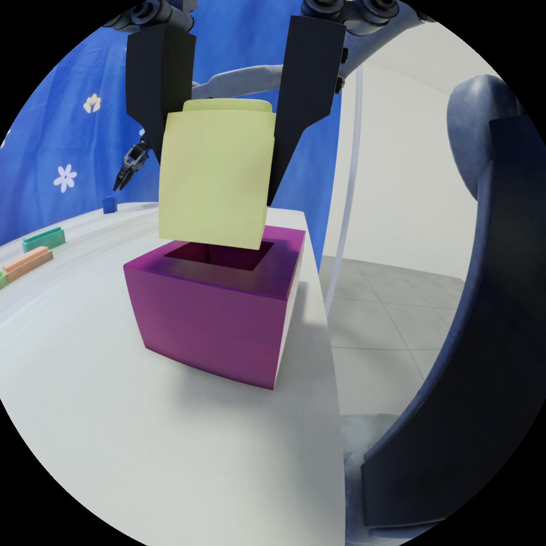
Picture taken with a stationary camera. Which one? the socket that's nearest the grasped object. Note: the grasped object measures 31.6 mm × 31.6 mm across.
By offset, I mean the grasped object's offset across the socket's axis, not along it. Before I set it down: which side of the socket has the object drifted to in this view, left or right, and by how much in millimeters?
Left, 1.9 millimeters
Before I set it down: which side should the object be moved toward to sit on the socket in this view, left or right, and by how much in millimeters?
Right, 1.9 millimeters
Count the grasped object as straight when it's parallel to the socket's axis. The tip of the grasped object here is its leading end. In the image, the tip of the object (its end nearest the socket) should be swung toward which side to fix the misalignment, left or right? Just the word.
right
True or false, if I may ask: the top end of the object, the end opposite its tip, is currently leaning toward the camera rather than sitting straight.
True
